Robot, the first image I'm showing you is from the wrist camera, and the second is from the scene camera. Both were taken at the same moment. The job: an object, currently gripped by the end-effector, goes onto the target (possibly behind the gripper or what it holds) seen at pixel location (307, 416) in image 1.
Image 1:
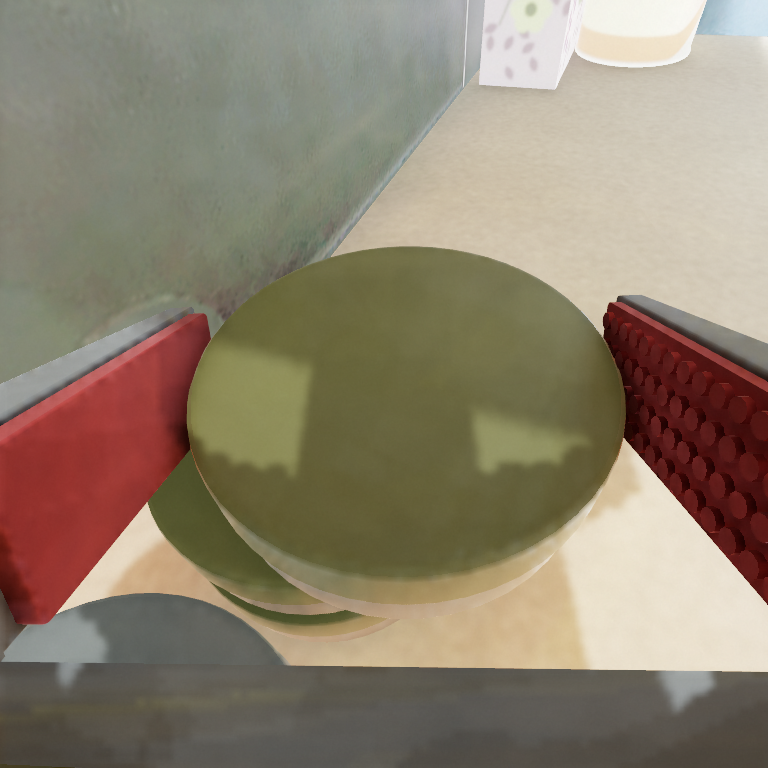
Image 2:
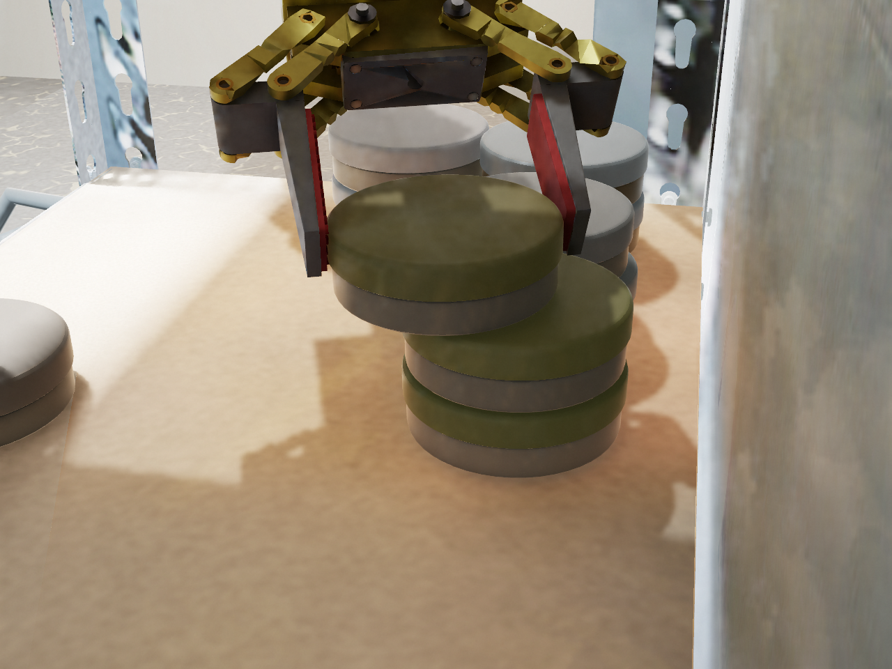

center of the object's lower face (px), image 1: (403, 438)
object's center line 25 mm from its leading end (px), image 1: (400, 360)
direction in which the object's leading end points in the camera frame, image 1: [0.05, 0.67, 0.74]
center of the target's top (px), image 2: (516, 291)
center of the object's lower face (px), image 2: (445, 283)
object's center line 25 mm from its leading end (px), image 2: (444, 215)
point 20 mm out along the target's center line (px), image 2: (517, 237)
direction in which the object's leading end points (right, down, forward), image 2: [0.02, 0.87, 0.49]
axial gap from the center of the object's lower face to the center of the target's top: 1 mm
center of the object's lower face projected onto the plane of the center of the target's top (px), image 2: (445, 287)
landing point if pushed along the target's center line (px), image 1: (403, 442)

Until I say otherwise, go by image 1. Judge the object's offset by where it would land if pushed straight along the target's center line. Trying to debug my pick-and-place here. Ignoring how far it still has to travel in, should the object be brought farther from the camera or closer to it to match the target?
Farther

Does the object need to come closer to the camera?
No.

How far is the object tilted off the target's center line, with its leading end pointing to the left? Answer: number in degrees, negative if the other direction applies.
+1

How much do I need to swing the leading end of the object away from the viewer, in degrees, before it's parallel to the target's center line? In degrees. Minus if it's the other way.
+1

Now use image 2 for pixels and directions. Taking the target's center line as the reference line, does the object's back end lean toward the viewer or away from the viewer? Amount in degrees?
toward, 1 deg

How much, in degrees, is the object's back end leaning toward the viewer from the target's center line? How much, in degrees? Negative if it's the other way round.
+1

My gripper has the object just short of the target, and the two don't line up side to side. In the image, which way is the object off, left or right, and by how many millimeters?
Left, 24 mm

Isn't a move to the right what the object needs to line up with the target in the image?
Yes
